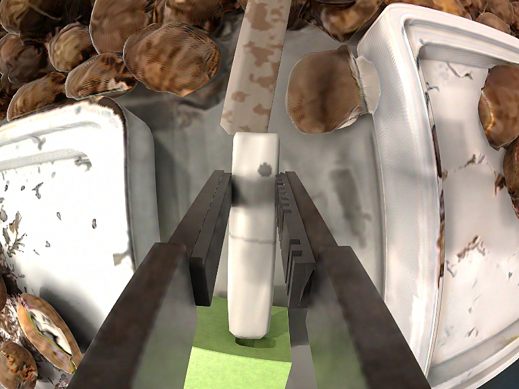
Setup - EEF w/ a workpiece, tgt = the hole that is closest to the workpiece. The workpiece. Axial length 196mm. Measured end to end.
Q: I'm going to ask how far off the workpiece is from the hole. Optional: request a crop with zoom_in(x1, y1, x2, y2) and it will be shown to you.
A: zoom_in(170, 190, 340, 360)
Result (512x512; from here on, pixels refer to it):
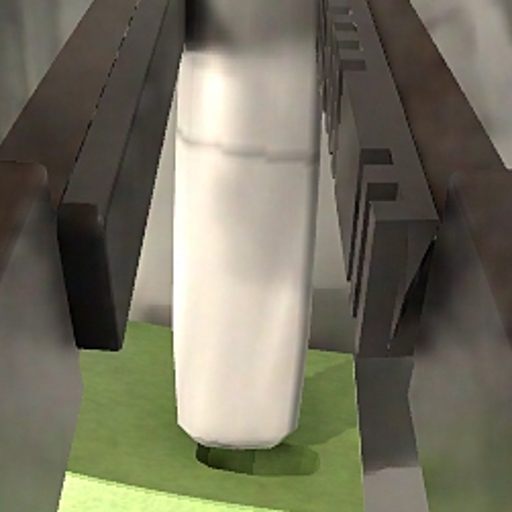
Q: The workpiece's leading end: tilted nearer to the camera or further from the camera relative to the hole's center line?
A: Further
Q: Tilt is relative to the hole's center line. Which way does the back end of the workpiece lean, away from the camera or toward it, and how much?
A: Toward the camera, 13 degrees.
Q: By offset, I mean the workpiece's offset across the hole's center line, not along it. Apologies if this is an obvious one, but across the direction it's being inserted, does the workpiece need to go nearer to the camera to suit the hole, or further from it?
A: nearer
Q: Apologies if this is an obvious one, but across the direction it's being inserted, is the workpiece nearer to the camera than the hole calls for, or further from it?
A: further
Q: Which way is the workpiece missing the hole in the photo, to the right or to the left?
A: It's missing it to the left.
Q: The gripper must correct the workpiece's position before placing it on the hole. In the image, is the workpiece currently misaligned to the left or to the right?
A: To the left
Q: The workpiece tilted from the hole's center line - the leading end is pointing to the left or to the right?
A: Right
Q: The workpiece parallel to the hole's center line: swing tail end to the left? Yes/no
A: No
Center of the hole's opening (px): (258, 457)
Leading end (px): (237, 440)
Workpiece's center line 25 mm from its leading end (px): (242, 331)
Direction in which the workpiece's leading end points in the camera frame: [-0.05, 0.96, 0.27]
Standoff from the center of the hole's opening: 1 mm
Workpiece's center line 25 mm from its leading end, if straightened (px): (256, 313)
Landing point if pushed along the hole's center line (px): (236, 447)
